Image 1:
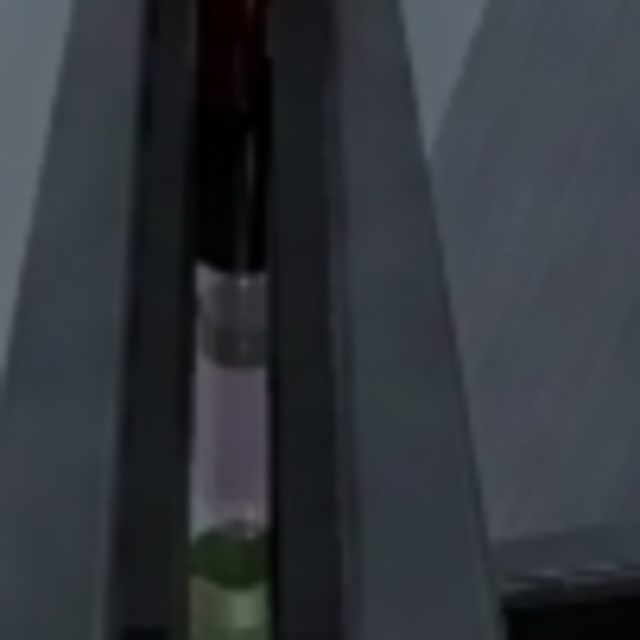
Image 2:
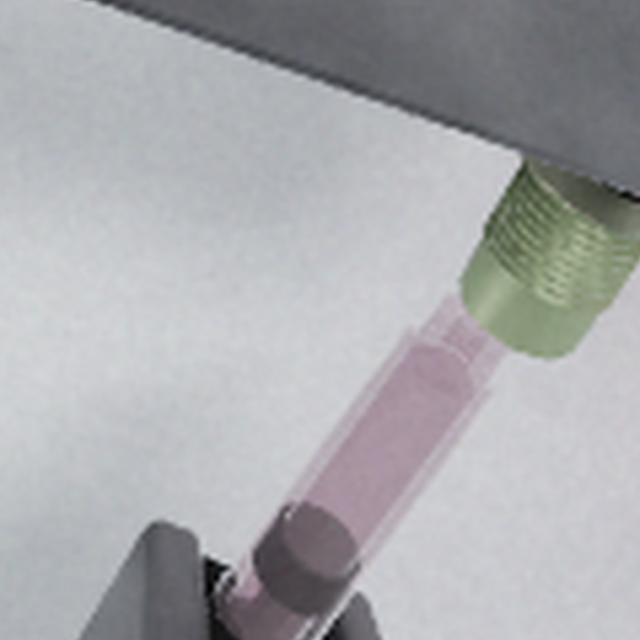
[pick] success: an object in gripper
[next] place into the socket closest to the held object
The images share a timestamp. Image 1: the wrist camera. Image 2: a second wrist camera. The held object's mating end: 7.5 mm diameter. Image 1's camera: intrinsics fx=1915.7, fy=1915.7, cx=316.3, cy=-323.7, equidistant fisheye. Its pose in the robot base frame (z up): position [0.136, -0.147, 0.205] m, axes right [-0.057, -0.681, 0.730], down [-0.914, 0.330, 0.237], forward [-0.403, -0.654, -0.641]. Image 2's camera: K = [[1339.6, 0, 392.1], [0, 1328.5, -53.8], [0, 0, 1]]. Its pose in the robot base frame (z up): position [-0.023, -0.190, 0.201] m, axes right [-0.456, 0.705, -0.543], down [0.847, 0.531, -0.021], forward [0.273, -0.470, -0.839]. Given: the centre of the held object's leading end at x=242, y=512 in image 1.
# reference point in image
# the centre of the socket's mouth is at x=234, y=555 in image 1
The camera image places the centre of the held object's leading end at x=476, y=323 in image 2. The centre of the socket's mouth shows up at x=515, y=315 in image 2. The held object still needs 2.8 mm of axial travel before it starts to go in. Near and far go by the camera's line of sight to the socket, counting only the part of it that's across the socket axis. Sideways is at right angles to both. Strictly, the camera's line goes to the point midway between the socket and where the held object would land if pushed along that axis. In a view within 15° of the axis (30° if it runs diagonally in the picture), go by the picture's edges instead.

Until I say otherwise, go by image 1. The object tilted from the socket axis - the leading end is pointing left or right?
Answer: Left
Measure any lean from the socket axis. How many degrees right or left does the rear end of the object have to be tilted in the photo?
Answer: 5° left.
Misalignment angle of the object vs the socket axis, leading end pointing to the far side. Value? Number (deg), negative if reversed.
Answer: 2
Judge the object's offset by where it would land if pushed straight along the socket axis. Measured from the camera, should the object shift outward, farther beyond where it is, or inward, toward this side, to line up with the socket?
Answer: Inward
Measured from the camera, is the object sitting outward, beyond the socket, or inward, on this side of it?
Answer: Outward
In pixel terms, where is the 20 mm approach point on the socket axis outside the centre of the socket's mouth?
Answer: x=209, y=380
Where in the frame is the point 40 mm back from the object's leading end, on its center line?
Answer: x=242, y=122
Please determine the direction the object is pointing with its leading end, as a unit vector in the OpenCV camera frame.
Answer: [-0.02, 0.91, 0.41]
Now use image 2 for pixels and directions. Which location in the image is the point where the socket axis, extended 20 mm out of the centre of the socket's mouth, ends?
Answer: x=372, y=545
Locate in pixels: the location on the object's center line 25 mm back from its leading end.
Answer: x=280, y=595
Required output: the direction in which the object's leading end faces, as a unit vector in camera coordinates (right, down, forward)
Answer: [0.52, -0.82, -0.24]
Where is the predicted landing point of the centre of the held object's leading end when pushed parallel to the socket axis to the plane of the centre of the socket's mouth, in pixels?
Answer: x=497, y=290
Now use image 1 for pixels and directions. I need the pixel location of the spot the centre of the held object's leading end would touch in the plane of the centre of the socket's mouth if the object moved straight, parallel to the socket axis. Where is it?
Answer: x=245, y=534
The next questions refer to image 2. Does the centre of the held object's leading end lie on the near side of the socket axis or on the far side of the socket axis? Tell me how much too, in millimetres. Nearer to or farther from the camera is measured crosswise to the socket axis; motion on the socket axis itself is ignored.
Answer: Far side, 1.5 mm
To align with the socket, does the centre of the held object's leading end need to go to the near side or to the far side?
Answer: Near side
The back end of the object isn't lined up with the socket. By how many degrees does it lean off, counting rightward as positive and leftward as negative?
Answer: -4°
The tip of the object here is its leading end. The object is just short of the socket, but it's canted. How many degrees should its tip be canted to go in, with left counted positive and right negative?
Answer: +4°
